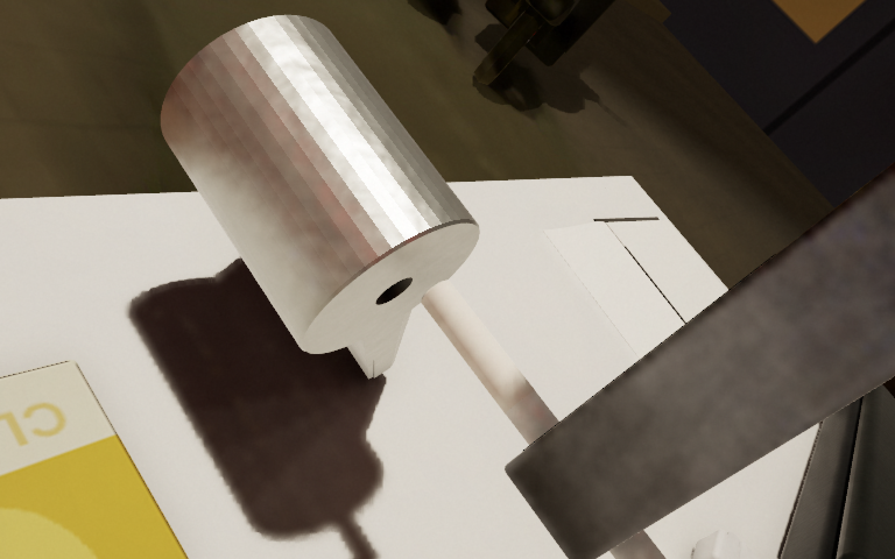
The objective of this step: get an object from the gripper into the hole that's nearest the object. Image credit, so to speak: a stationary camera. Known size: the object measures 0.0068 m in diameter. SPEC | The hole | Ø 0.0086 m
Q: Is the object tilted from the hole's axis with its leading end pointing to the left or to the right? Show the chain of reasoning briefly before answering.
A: Leading end at [434, 290]
50 mm back along its center line: [607, 515]
If it were straight, that would be at [599, 519]
The difference has a component of 8.1 px to the right
At about 5.85 px/mm, that's 8.1 / 5.85 = 1.4 mm
Its tail end leans asin(1.4 / 50) = 2° that way, so its leading end points to the left
=> left
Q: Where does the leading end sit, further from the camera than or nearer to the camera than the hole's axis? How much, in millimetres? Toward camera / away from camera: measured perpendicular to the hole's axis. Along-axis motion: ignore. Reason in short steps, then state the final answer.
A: Leading end at [434, 290], hole at [394, 291]
Gap along the axis ≈ 5.7 mm
Pushed straight in, it lands at [417, 267]
Its miss has a component of 6.1 px nearer to the camera
Scale that way ≈ 1.42 px/mm
Offset = 6.1 / 1.42 = 4.3 mm
=> nearer, 4.3 mm
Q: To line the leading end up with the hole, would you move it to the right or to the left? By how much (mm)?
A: left, 6.3 mm
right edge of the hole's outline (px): [412, 278]
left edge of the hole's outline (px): [376, 304]
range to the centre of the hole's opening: 13.9 cm
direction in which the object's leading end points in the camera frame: [-0.59, -0.76, 0.27]
